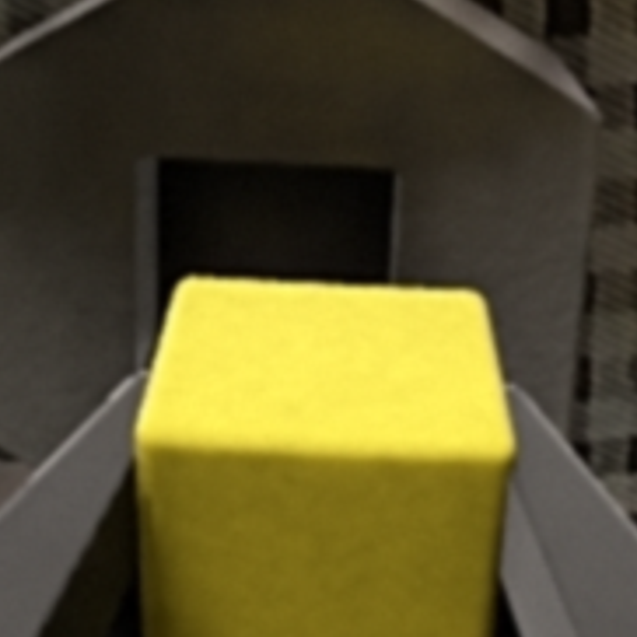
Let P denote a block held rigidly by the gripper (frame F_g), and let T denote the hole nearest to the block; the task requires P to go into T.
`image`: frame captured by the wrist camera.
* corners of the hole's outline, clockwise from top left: [135, 155], [401, 168], [387, 407], [137, 394]
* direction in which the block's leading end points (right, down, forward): [0.01, -0.28, 0.96]
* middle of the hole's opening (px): [264, 286]
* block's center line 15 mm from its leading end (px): [320, 503]
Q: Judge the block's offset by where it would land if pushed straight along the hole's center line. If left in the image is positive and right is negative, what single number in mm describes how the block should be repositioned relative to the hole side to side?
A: +8.0 mm
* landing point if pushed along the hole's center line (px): [334, 280]
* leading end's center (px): [325, 413]
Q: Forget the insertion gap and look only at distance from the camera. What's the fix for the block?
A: Move it away from the camera.
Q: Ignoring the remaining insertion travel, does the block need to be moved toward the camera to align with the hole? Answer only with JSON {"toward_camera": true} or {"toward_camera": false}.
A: {"toward_camera": false}
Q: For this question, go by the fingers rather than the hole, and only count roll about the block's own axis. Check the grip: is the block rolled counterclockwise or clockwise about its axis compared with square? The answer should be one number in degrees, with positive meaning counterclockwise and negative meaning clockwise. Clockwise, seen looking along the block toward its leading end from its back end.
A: -1
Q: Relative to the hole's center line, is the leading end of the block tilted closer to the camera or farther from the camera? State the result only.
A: closer
